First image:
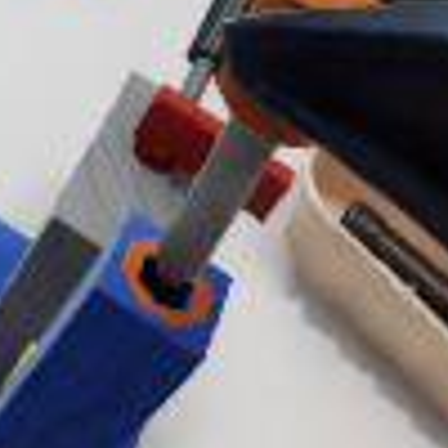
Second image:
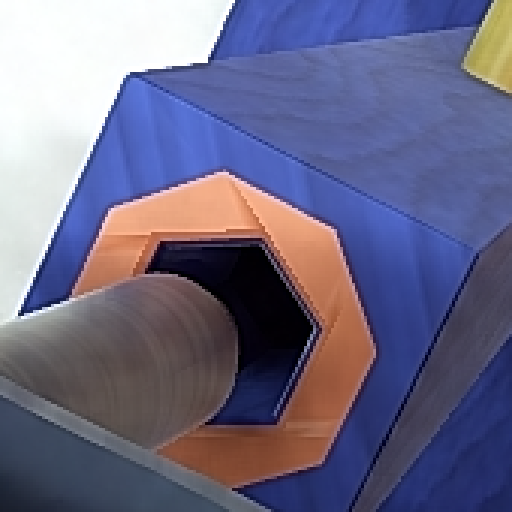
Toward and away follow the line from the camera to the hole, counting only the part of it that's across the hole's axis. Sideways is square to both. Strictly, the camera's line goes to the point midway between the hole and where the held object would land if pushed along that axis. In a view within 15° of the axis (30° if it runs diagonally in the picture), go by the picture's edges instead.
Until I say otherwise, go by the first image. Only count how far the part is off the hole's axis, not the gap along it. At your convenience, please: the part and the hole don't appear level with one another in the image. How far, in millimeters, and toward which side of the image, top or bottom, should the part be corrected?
Toward the bottom, 1 mm
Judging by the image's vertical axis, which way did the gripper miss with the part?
Up
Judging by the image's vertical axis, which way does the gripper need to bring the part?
Down
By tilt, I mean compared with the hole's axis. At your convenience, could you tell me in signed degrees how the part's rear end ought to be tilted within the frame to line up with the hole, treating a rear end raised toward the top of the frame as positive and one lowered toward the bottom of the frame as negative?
-4°
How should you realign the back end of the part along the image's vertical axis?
Tilt it down
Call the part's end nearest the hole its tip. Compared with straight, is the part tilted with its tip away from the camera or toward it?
It's tilted with its tip away from the camera.
